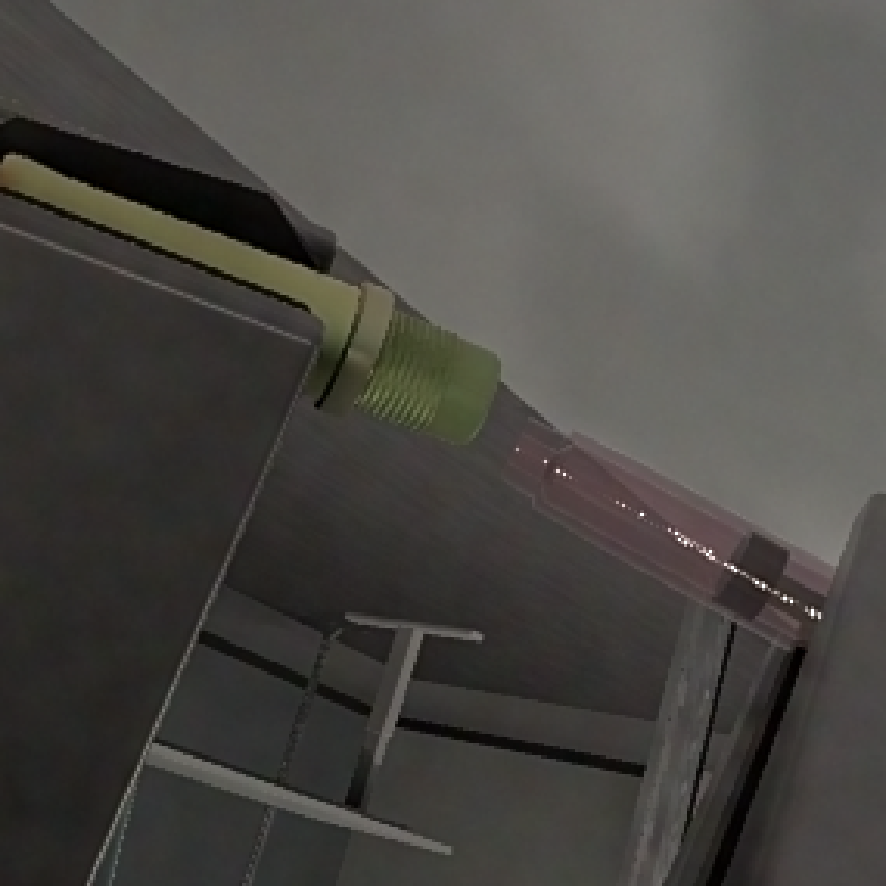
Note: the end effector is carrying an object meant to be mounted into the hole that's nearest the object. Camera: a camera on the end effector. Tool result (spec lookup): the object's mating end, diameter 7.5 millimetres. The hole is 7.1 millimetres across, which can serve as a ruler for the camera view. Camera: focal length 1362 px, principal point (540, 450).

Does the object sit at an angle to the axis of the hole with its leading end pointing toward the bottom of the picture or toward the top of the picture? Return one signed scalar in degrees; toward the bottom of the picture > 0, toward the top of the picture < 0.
-7
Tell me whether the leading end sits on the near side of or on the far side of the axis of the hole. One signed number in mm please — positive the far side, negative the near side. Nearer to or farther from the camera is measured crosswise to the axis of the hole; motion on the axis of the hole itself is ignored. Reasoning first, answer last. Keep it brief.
Leading end at (515, 448), hole at (481, 400)
Gap along the axis ≈ 2.5 mm
Pushed straight in, it lands at (487, 437)
Its miss has a component of 19.1 px to the near side
Scale that way ≈ 2.85 px/mm
Offset = 19.1 / 2.85 = 6.7 mm
Final answer: -6.7
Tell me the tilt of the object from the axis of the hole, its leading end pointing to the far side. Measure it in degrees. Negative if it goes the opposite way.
17
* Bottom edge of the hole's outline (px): (465, 440)
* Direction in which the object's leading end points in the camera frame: [-0.88, -0.48, 0.02]
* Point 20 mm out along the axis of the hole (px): (686, 481)
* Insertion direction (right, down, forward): [-0.90, -0.35, -0.28]
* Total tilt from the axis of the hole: 19°
